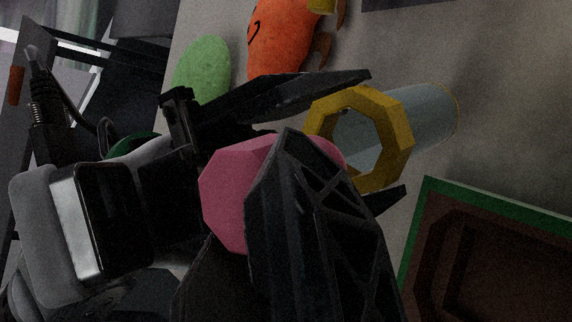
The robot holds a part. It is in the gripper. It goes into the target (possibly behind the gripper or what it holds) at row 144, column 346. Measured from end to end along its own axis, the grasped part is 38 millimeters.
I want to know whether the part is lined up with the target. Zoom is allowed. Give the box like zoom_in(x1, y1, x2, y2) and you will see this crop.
zoom_in(230, 10, 520, 300)
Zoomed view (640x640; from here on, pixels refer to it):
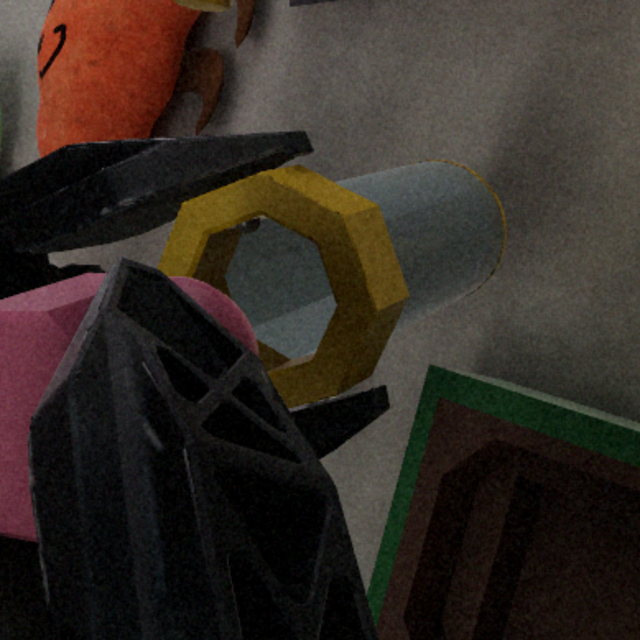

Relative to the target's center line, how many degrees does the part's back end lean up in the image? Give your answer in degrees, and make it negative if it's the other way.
-1

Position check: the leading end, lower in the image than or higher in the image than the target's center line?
Lower

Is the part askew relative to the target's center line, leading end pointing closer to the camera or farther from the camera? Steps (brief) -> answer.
If it were straight, the part would be seen about 31° from end-on
It's seen about 36° from end-on
Its back end leans 36 - 31 = 5° farther from the camera, so its leading end points closer to the camera
=> Closer

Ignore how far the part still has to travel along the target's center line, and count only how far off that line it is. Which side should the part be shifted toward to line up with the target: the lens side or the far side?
the far side

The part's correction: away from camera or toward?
Away from the camera.

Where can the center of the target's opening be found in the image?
(258, 297)

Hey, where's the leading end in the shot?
(200, 351)

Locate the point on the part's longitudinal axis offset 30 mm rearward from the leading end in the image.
(60, 411)

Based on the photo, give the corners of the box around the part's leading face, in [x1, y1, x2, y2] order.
[139, 278, 264, 422]

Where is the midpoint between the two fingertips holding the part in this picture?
(63, 369)

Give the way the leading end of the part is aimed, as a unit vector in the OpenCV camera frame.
[0.59, -0.22, 0.78]

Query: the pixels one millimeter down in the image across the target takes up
6.6

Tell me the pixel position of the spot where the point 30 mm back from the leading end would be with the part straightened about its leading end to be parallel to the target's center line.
(75, 402)

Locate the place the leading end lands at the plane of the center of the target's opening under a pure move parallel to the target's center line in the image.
(280, 317)
